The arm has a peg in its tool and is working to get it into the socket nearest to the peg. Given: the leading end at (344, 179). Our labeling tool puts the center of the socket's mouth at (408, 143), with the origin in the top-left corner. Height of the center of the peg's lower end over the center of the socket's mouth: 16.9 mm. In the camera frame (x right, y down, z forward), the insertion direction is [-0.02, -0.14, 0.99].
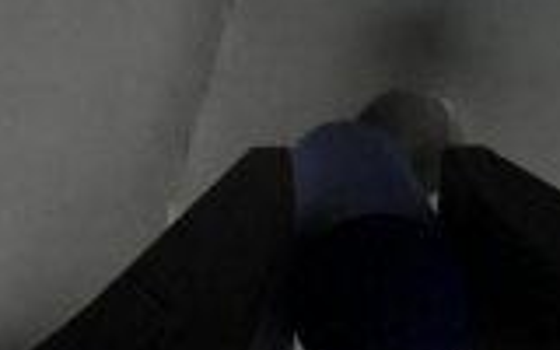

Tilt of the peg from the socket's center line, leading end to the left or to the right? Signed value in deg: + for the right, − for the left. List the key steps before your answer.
Leading end at (344, 179)
30 mm back along its center line: (363, 243)
If it were straight, that would be at (368, 241)
The difference has a component of 4.3 px to the left
At about 9.55 px/mm, that's 4.3 / 9.55 = 0.5 mm
Its tail end leans asin(0.5 / 30) = 1° that way, so its leading end points to the right
Answer: 1
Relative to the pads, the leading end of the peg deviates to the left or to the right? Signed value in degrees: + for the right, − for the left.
1
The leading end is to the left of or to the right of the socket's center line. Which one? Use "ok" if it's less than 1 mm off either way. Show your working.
Leading end at (344, 179), socket at (408, 143)
Gap along the axis ≈ 16.9 mm
Pushed straight in, it lands at (335, 154)
Its miss has a component of 73.0 px to the left
Scale that way ≈ 6.78 px/mm
Offset = 73.0 / 6.78 = 10.8 mm
Answer: left
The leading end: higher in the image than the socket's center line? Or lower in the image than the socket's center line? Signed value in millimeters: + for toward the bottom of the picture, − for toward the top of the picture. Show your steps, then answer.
Leading end at (344, 179), socket at (408, 143)
Gap along the axis ≈ 16.9 mm
Pushed straight in, it lands at (335, 154)
Its miss has a component of 10.3 px toward the bottom of the picture
Scale that way ≈ 6.68 px/mm
Offset = 10.3 / 6.68 = 1.5 mm
Answer: 1.5
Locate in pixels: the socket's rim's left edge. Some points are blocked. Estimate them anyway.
(351, 144)
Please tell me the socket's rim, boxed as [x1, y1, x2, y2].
[351, 87, 465, 199]
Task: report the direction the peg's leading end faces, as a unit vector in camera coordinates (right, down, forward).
[0.00, -0.15, 0.99]
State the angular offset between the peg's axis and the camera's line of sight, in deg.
13°
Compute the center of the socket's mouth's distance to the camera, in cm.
16.1 cm
